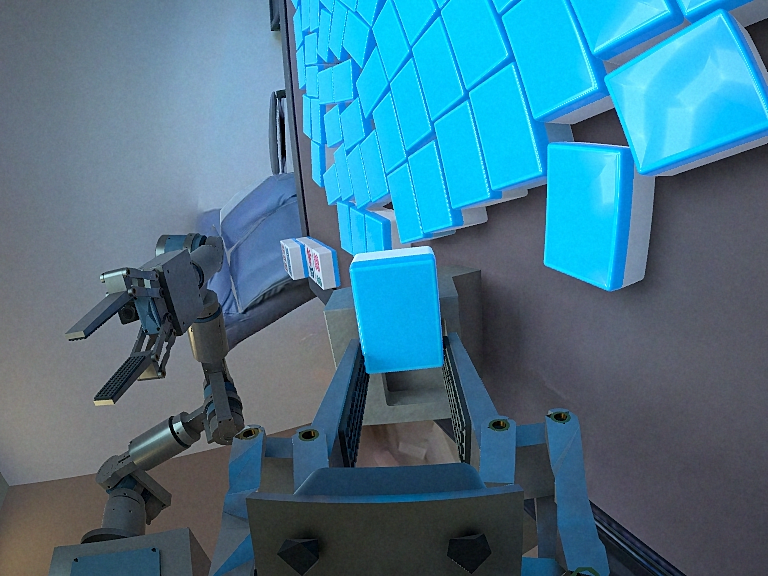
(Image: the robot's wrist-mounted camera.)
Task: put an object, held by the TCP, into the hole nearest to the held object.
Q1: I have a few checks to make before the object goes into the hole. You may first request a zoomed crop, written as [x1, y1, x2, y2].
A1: [210, 70, 610, 470]
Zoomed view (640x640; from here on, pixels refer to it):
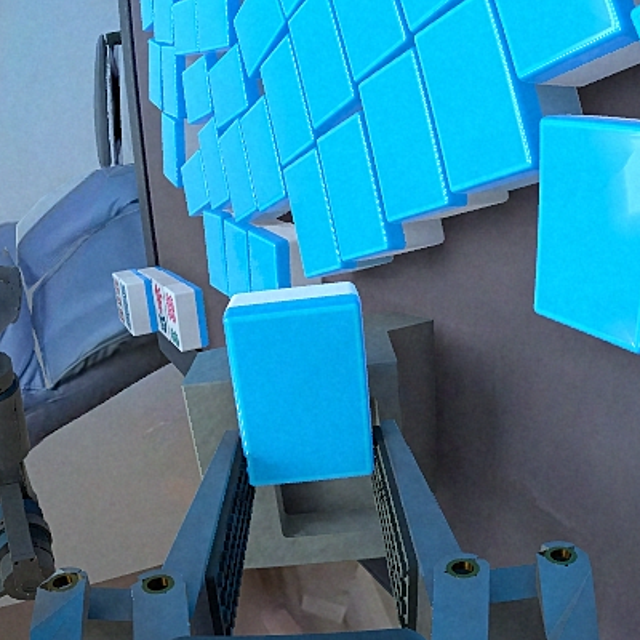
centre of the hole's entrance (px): (327, 471)
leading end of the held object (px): (301, 369)
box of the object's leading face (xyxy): [230, 280, 368, 451]
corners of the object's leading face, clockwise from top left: (230, 293), (354, 280), (368, 440), (253, 451)
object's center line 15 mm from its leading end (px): (301, 387)
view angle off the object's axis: 19 deg
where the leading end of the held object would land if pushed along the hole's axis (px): (302, 358)
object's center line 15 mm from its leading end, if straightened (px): (300, 388)
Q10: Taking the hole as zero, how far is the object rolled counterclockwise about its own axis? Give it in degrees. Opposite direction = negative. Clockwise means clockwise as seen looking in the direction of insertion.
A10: -1
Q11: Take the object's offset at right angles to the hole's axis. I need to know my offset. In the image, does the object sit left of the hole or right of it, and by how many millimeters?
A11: Left of it, 9 mm
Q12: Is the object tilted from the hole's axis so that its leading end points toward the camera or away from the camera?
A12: away
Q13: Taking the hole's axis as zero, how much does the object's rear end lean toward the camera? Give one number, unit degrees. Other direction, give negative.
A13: +2
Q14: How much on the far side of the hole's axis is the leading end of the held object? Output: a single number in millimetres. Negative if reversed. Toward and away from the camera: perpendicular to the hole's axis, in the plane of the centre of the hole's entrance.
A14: -41
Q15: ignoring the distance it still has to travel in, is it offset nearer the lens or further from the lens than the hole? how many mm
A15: nearer the lens, 41 mm
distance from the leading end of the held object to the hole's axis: 42 mm
